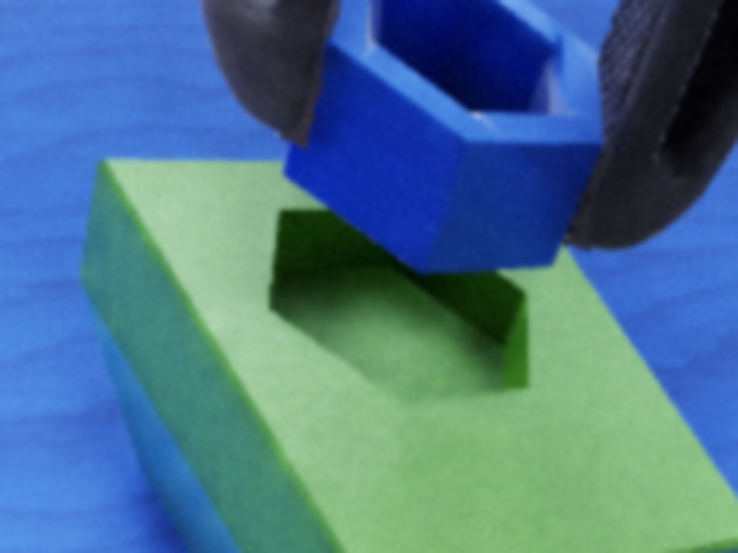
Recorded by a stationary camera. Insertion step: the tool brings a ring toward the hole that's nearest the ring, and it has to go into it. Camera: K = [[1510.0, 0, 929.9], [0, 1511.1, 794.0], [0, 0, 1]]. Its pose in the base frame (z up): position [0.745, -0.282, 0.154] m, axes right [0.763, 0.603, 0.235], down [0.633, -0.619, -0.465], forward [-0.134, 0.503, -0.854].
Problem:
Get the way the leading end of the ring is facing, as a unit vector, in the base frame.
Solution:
[-0.15, -0.28, -0.95]

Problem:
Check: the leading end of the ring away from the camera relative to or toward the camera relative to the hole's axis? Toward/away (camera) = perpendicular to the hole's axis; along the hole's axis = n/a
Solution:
toward

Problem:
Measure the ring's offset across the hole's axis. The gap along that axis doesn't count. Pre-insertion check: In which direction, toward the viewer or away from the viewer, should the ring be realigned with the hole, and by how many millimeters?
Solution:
Away from the viewer, 6.3 mm

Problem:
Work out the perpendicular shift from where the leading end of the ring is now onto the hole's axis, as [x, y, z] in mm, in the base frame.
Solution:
[-2.3, 6.0, -1.4]

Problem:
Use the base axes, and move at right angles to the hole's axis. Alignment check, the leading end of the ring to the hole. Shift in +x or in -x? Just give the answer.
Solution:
-x

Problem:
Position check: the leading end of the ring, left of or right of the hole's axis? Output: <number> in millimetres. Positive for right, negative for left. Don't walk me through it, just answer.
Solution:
-1.8

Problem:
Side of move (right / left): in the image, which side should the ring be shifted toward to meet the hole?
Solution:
Right

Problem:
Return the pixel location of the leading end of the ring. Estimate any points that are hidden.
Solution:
(424, 177)

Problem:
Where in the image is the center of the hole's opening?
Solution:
(406, 300)

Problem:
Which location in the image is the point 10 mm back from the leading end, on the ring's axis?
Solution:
(462, 67)

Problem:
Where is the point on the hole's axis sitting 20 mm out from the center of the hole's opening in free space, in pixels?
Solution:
(474, 112)

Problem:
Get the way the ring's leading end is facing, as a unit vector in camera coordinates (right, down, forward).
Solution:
[-0.50, 0.52, 0.69]

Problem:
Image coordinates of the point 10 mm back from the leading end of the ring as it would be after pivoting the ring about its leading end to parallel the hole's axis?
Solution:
(462, 68)

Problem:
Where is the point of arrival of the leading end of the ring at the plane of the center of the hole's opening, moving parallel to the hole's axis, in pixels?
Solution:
(369, 336)

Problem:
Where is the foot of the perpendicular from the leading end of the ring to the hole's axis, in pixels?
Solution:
(462, 144)
